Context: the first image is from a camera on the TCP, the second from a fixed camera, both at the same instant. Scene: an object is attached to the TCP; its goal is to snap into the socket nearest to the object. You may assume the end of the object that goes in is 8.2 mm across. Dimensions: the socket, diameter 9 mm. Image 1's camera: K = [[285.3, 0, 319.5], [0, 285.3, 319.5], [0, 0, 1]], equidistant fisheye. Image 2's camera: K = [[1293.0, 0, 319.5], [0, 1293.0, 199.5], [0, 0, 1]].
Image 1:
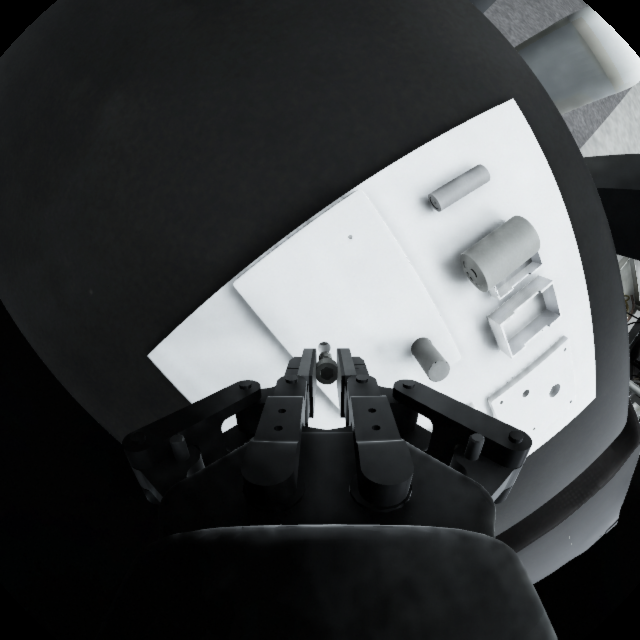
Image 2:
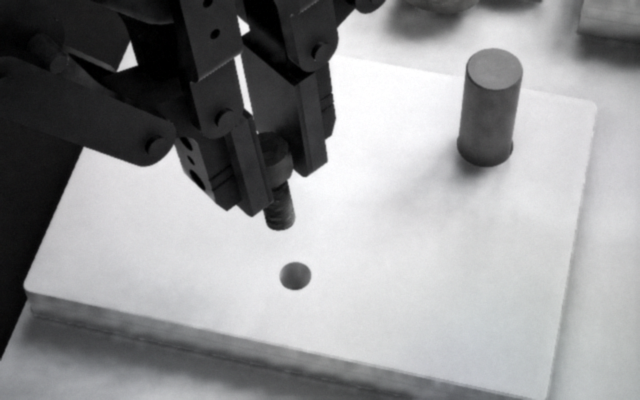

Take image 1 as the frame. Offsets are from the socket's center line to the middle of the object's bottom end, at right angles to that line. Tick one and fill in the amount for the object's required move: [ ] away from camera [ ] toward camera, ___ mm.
Away from camera, 4.6 mm

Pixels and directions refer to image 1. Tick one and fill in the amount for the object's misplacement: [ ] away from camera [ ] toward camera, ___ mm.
Toward camera, 4.6 mm

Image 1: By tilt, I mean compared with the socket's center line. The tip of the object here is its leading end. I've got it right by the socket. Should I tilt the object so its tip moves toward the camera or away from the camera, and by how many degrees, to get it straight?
Tip toward the camera, 9°

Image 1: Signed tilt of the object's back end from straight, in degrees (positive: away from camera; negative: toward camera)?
-9°

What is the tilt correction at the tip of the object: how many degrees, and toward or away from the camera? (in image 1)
9° toward the camera
